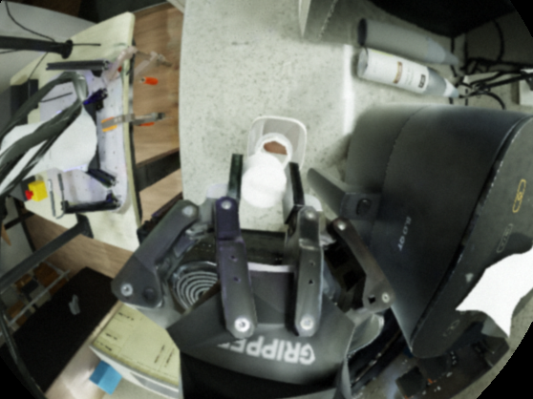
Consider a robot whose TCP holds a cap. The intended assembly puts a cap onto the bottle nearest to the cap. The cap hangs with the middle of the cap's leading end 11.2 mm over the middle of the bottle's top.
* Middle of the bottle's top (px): [273, 155]
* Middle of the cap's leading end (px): [262, 173]
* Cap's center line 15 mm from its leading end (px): [263, 182]
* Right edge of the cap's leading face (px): [283, 172]
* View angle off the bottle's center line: 11°
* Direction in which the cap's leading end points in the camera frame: [-0.03, -0.42, 0.91]
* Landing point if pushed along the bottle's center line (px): [263, 169]
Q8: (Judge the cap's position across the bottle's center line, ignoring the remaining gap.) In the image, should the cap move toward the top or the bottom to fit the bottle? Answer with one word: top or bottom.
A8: top
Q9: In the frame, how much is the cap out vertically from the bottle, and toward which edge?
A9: 11 mm, toward the bottom edge
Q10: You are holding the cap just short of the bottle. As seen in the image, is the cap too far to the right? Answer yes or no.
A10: No
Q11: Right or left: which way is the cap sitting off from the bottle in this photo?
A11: left
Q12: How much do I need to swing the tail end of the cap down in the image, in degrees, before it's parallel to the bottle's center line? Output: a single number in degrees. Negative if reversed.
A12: -8
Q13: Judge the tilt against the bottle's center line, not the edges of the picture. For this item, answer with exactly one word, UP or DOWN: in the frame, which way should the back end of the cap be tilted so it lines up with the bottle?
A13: UP
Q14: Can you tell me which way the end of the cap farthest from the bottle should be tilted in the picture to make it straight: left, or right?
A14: Left
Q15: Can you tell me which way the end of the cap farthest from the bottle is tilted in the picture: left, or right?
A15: Right
